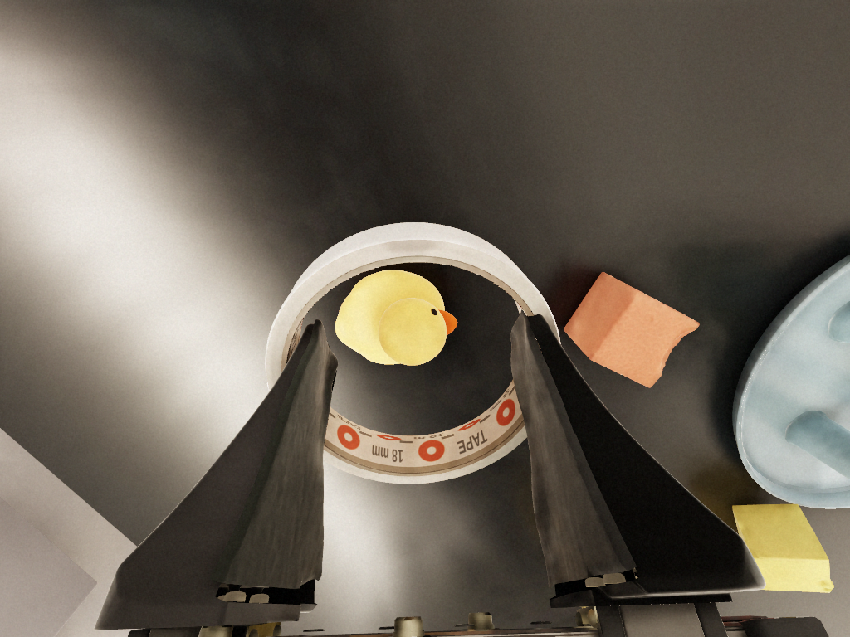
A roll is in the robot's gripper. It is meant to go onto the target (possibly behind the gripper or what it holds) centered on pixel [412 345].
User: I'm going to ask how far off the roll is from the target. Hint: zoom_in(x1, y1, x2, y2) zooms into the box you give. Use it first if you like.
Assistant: zoom_in(240, 180, 610, 550)
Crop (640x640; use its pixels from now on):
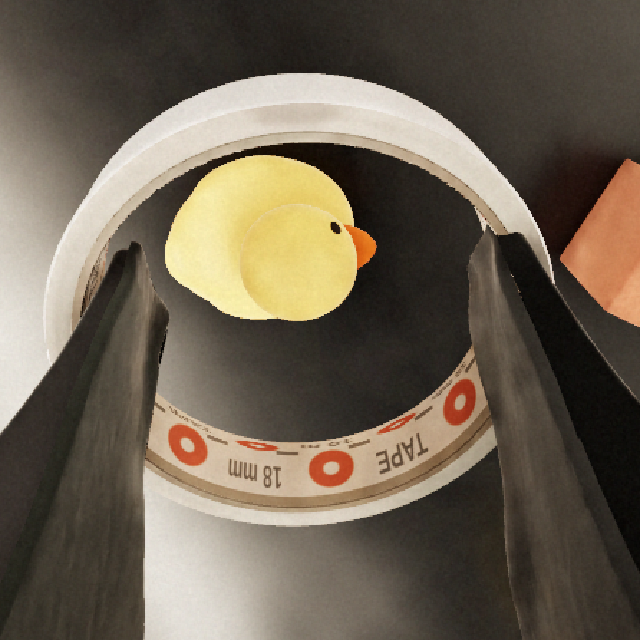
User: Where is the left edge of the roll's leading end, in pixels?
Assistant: [74, 314]
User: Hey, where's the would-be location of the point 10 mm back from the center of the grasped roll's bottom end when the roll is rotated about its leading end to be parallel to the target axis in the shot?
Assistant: [304, 321]
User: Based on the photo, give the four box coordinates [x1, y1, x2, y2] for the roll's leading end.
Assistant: [69, 73, 520, 460]
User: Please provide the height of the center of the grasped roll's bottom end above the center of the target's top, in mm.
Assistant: 14.2
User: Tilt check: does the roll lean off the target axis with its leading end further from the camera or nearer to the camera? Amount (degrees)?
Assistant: 6 deg nearer
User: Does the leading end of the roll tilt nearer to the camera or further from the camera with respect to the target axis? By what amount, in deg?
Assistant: 6 deg nearer
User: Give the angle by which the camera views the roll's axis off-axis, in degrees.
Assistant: 32
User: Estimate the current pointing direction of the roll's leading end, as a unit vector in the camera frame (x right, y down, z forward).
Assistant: [-0.08, -0.45, 0.89]
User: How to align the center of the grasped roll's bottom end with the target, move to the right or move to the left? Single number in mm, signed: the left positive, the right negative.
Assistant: 0.6
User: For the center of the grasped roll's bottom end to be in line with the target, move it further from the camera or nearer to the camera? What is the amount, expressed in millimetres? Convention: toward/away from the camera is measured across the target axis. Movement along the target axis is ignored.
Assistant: 4.3 mm further
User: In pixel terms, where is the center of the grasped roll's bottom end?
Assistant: [302, 297]
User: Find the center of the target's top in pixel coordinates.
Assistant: [298, 285]
